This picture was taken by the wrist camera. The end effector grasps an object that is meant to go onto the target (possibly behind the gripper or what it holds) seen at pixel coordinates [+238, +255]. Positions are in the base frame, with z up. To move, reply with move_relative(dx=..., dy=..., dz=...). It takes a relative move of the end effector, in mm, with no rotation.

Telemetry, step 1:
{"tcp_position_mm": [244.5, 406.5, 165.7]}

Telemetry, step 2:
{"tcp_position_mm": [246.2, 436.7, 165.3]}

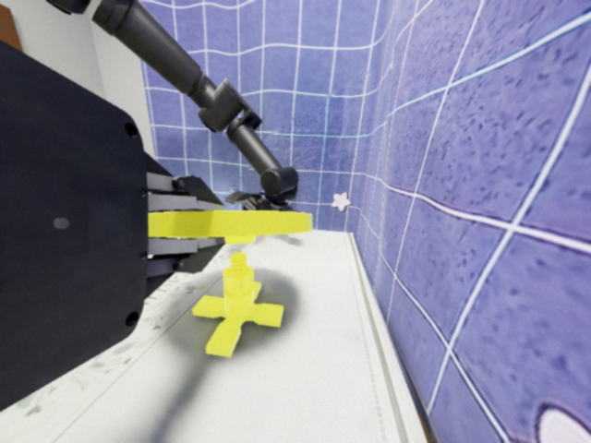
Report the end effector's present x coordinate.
246.2
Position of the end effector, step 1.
[244.5, 406.5, 165.7]
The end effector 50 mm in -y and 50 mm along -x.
move_relative(dx=-50.0, dy=-50.0, dz=0.0)
